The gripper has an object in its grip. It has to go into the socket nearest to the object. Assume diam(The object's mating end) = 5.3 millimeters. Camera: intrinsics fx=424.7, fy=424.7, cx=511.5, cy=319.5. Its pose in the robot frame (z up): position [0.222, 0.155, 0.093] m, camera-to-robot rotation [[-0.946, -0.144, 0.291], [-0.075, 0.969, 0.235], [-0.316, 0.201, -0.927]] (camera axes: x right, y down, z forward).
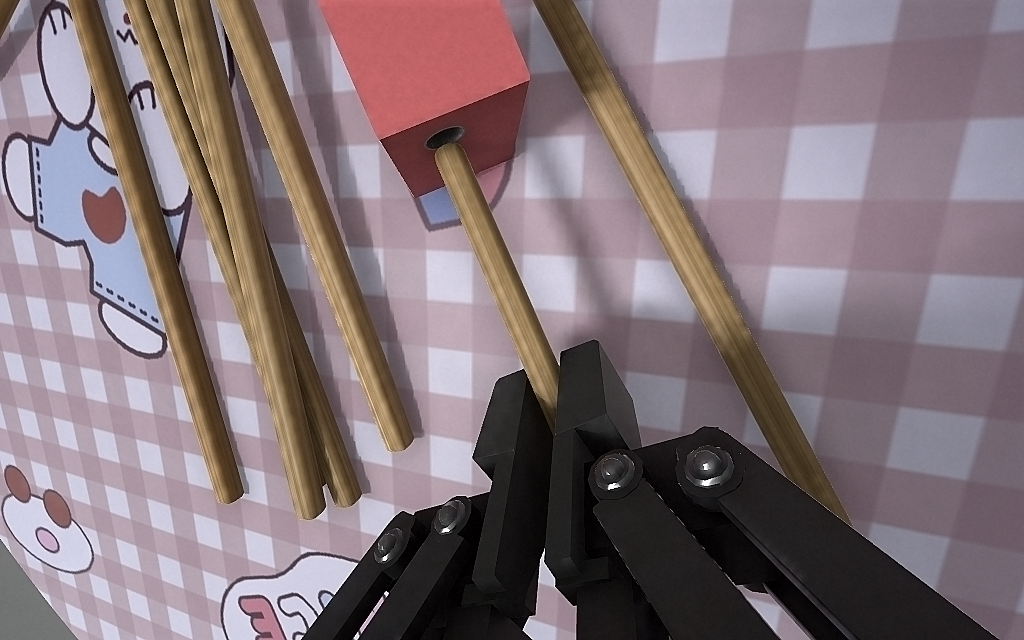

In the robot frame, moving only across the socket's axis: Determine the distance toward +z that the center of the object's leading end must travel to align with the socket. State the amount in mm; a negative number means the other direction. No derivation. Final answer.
3.0
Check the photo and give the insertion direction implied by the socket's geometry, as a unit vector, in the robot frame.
[0.48, -0.88, 0.00]
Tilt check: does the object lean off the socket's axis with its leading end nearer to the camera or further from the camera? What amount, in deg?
0.7° nearer
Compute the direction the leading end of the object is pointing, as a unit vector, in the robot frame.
[0.49, -0.87, 0.01]
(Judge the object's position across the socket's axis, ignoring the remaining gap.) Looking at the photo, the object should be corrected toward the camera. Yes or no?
Yes
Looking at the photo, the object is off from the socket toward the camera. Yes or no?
No
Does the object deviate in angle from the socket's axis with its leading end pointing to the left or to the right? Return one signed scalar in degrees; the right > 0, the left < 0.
-0.4
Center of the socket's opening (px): (445, 138)
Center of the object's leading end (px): (446, 148)
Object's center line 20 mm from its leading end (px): (494, 258)
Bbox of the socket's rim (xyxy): [426, 127, 463, 148]
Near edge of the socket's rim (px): (441, 130)
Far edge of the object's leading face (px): (448, 152)
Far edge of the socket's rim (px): (447, 145)
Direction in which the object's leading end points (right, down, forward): [-0.40, -0.91, -0.08]
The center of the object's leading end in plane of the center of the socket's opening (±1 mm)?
Yes
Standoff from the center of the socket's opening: 0.3 mm
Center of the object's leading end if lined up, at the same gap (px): (445, 139)
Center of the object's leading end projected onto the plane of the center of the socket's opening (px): (445, 146)
